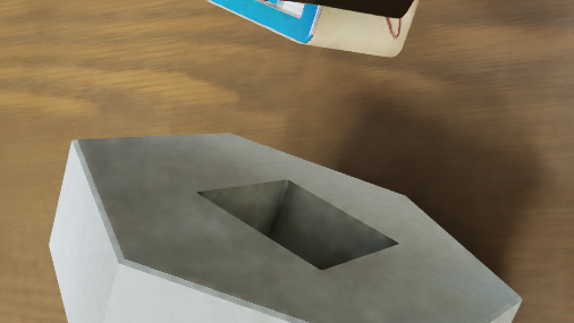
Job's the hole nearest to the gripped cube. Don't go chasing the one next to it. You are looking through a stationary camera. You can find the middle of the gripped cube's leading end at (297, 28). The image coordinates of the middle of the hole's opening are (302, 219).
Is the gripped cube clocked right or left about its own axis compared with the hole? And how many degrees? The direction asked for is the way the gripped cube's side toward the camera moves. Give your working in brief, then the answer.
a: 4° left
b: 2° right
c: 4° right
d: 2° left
Across its leading end, its midline runs from (244, 4) to (355, 54)
Matched to the hole, that would run from (241, 4) to (358, 55)
So it's rolled about 4° left
=> a
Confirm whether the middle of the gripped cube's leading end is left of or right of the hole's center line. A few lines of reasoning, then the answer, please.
Leading end at (297, 28), hole at (302, 219)
Gap along the axis ≈ 34.1 mm
Pushed straight in, it lands at (246, 187)
Its miss has a component of 63.4 px left
Scale that way ≈ 4.86 px/mm
Offset = 63.4 / 4.86 = 13.0 mm
=> Left
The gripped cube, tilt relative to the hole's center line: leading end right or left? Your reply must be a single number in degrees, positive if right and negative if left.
1
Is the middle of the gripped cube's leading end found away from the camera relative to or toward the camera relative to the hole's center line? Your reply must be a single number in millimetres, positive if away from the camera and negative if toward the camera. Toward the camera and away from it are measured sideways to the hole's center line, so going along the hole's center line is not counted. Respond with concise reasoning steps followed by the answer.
Leading end at (297, 28), hole at (302, 219)
Gap along the axis ≈ 34.1 mm
Pushed straight in, it lands at (246, 187)
Its miss has a component of 11.8 px away from the camera
Scale that way ≈ 1.66 px/mm
Offset = 11.8 / 1.66 = 7.1 mm
=> 7.1
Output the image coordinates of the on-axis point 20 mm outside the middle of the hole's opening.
(335, 127)
